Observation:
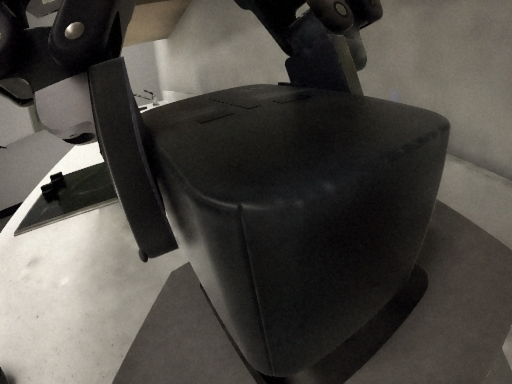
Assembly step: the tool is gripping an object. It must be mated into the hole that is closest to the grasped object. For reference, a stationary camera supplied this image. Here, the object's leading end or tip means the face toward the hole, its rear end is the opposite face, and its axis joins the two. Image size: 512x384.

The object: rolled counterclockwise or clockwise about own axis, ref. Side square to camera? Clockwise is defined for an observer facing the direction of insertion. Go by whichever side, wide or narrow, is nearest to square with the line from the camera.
Counterclockwise

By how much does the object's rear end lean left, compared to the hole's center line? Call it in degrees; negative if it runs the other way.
-14

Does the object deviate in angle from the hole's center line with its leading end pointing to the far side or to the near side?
Far side

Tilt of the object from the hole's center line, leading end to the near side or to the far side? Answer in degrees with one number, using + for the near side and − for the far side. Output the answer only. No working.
-17

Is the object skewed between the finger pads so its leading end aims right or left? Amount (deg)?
0°

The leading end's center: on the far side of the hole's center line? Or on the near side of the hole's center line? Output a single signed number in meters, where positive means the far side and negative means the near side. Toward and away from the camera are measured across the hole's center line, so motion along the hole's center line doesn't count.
+0.001

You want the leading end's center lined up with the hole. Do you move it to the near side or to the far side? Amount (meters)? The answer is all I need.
Near side, 0.001 m

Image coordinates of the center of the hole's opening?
(288, 283)

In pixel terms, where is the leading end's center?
(268, 239)

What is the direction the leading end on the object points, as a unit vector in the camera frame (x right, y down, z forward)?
[0.12, 0.85, 0.51]

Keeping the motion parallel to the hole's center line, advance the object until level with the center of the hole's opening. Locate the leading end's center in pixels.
(289, 281)

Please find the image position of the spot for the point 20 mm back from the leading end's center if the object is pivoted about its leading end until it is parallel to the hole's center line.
(239, 180)
